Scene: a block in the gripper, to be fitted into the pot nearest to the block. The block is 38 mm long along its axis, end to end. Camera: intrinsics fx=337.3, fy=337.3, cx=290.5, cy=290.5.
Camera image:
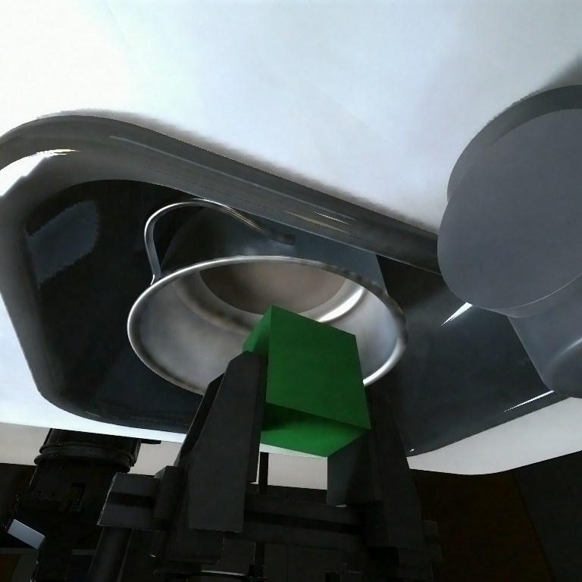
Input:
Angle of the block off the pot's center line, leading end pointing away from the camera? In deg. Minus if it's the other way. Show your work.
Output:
If it were straight, the block would be seen about 58° from end-on
It's seen about 52° from end-on
Its tail end leans 58 - 52 = 6° nearer to the camera, so its leading end points further from the camera
Final answer: 6

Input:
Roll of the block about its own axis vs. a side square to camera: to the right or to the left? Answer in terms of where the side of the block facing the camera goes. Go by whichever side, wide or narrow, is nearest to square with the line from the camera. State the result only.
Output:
Right

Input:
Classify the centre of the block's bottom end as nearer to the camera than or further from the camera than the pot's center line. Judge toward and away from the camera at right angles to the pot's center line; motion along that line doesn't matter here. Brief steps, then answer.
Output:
Leading end at [298, 339], pot at [269, 353]
Gap along the axis ≈ 5.0 mm
Pushed straight in, it lands at [298, 329]
Its miss has a component of 24.6 px nearer to the camera
Scale that way ≈ 1.23 px/mm
Offset = 24.6 / 1.23 = 20.0 mm
Final answer: Nearer

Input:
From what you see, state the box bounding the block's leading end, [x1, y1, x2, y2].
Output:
[243, 304, 355, 368]

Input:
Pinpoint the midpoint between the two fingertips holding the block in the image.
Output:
[301, 383]

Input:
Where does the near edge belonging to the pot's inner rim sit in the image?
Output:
[265, 263]

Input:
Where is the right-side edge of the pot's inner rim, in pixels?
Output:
[396, 355]

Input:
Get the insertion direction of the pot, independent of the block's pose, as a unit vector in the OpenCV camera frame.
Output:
[0.00, -0.76, 0.65]

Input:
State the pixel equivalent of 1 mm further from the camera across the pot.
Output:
1.1

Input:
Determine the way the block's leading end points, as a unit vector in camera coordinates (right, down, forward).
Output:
[0.00, -0.69, 0.72]

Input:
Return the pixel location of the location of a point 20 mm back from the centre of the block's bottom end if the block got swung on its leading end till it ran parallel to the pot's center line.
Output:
[299, 387]
